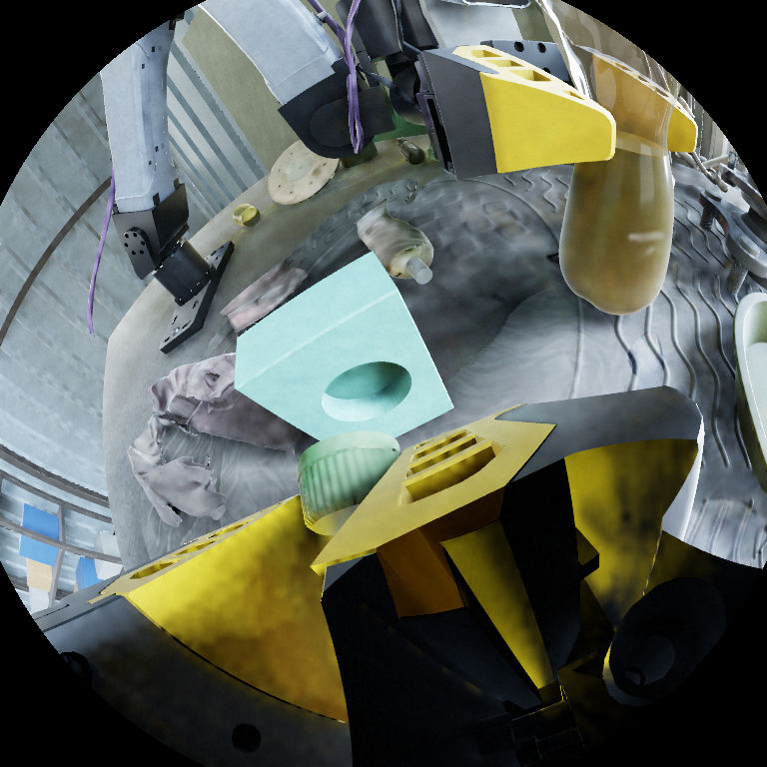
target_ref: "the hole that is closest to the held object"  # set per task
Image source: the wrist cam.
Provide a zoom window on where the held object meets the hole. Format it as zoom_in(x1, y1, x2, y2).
zoom_in(130, 260, 440, 570)
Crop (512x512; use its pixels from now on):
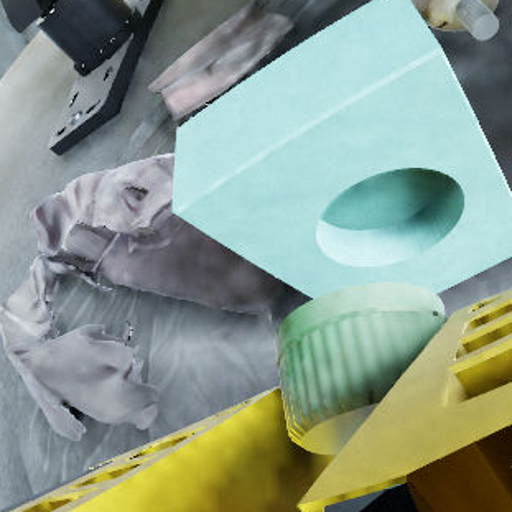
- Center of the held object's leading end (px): (360, 332)
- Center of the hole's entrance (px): (392, 222)
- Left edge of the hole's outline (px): (318, 244)
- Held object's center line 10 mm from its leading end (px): (374, 387)
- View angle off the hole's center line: 55°
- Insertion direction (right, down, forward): [-0.30, -0.75, 0.59]
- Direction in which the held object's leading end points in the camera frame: [-0.28, -0.71, 0.64]
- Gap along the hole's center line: 22 mm
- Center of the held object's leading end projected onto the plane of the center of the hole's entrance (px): (333, 228)

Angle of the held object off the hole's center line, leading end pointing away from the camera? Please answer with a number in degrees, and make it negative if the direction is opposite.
4

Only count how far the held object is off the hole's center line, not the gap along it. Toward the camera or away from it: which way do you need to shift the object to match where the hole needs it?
Away

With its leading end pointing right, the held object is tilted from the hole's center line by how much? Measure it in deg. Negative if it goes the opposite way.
1
